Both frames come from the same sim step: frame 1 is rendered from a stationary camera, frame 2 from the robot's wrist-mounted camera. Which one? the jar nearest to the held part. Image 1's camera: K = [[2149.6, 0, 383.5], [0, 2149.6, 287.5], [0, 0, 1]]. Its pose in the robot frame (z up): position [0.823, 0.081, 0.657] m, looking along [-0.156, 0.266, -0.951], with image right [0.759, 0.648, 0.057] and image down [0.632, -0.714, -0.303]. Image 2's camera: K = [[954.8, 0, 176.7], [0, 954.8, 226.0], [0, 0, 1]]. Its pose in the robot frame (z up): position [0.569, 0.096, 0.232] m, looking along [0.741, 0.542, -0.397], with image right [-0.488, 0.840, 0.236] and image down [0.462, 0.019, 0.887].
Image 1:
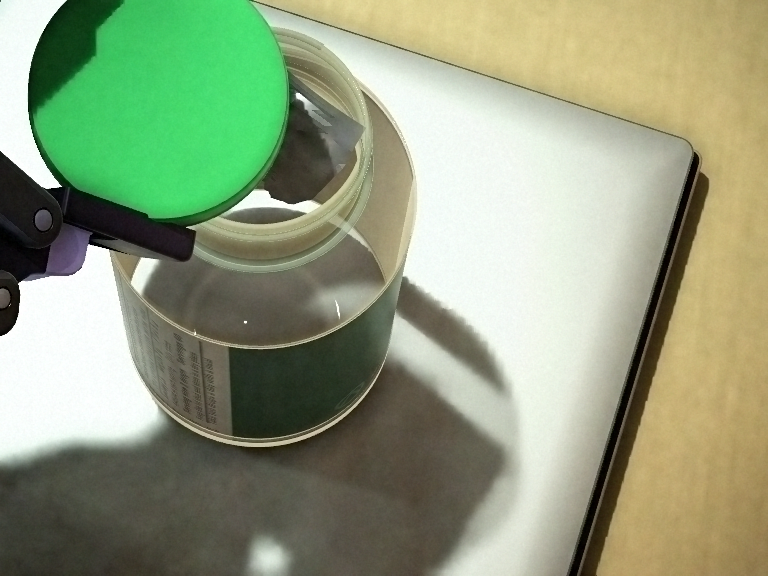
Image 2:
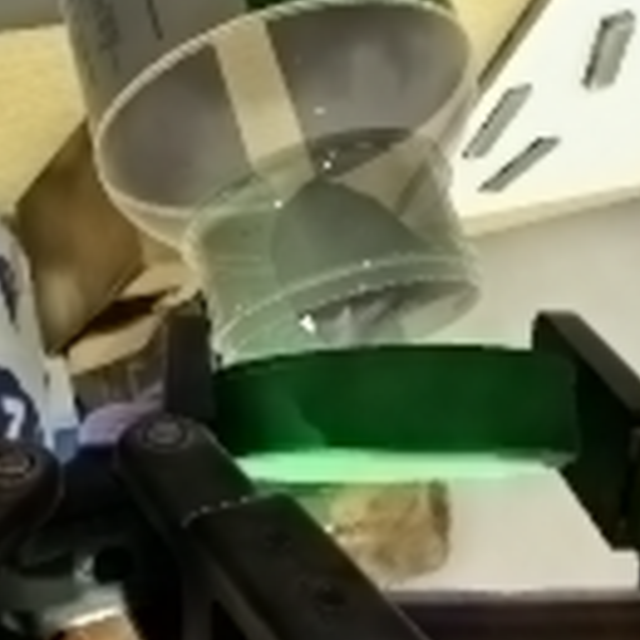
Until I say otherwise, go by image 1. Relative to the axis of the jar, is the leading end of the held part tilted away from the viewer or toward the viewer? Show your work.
Leading end at (159, 100)
10 mm back along its center line: (159, 93)
If it were straight, that would be at (157, 83)
The difference has a component of 10.0 px toward the viewer
At about 4.13 px/mm, that's 10.0 / 4.13 = 2.4 mm
Its tail end leans asin(2.4 / 10) = 14° that way, so its leading end points away from the viewer
Answer: Away
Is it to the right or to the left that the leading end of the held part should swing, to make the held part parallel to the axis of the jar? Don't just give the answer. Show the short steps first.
Leading end at (159, 100)
10 mm back along its center line: (159, 93)
If it were straight, that would be at (157, 83)
The difference has a component of 1.4 px to the right
At about 4.49 px/mm, that's 1.4 / 4.49 = 0.3 mm
Its tail end leans asin(0.3 / 10) = 2° that way, so its leading end points to the left
Answer: Right
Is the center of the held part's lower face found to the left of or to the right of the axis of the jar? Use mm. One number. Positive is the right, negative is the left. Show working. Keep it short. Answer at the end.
Leading end at (159, 100), jar at (259, 125)
Gap along the axis ≈ 14.7 mm
Pushed straight on, it lands at (161, 124)
Its miss has a component of 97.3 px to the left
Scale that way ≈ 4.26 px/mm
Offset = 97.3 / 4.26 = 22.8 mm
Answer: -22.8
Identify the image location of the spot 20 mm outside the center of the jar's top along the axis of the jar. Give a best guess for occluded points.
(259, 92)
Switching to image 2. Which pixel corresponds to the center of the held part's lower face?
(379, 381)
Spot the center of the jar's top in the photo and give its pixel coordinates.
(354, 333)
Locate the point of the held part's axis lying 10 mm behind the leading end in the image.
(384, 443)
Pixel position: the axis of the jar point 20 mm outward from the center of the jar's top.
(387, 435)
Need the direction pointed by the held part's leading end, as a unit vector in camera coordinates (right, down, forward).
[-0.01, -0.95, 0.32]
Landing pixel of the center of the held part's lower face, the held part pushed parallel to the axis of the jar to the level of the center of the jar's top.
(352, 298)
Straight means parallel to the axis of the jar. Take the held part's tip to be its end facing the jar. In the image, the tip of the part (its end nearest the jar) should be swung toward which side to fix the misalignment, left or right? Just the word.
left
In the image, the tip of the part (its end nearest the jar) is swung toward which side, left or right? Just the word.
right
